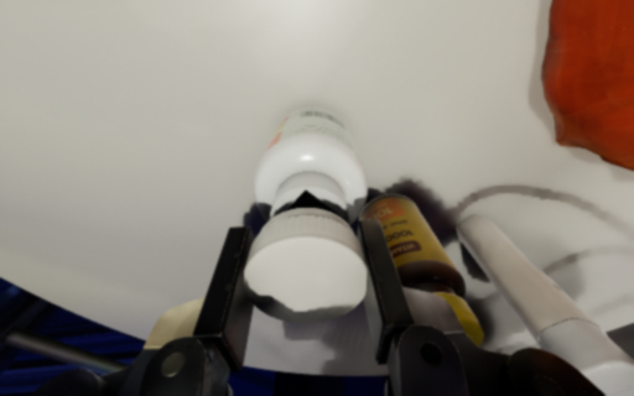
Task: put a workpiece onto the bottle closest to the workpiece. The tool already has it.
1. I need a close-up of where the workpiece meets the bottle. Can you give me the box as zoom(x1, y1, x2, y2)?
zoom(200, 100, 390, 290)
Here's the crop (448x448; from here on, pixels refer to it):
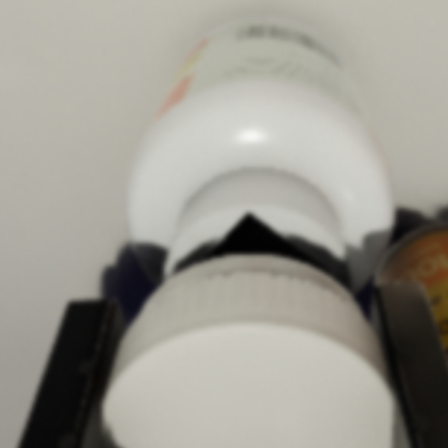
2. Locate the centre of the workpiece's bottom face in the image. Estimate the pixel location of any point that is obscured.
(251, 352)
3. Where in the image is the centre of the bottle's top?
(257, 287)
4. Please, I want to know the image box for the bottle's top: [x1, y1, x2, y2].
[165, 206, 350, 357]
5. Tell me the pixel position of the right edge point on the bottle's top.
(351, 291)
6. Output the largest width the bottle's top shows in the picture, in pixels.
186 px
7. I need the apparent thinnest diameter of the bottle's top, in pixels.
151 px
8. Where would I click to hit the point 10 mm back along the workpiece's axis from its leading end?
(250, 401)
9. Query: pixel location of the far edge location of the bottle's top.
(254, 358)
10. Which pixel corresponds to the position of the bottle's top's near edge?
(260, 204)
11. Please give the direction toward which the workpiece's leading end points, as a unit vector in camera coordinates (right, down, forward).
[-0.02, -0.52, 0.85]
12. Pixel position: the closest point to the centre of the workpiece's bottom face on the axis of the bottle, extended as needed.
(255, 336)
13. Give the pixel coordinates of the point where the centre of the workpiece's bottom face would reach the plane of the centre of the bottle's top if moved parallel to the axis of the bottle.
(253, 302)
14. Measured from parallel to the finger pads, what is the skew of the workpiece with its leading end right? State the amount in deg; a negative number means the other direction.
0
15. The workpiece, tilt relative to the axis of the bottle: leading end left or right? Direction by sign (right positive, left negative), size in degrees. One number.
-1
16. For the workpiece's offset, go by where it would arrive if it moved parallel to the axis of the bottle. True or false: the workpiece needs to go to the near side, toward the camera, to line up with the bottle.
True
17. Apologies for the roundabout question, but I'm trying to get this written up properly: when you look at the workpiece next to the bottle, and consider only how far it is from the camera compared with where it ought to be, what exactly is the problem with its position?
It's too far from the camera
